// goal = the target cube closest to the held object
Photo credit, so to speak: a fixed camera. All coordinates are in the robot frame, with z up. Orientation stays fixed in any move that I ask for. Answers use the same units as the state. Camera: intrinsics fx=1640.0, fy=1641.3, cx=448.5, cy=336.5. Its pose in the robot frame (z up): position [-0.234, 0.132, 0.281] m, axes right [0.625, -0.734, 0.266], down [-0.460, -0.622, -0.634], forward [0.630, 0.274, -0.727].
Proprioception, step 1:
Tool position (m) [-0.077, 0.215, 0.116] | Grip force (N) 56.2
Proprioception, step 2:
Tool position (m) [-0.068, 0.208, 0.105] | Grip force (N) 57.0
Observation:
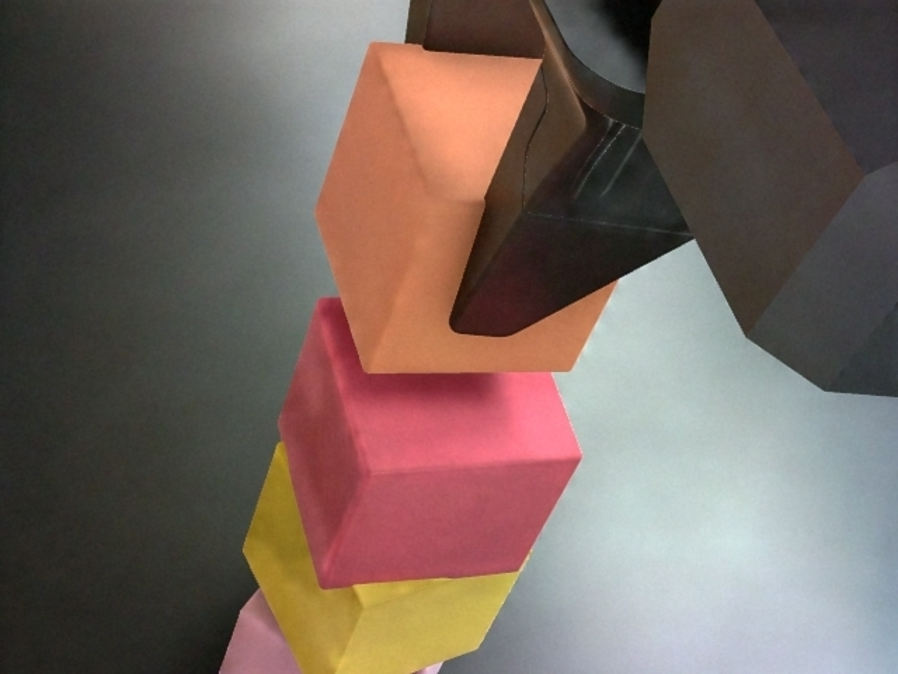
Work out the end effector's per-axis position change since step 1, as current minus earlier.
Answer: [0.009, -0.007, -0.011]
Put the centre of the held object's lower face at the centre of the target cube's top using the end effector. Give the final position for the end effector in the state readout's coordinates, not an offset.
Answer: [-0.072, 0.199, 0.096]
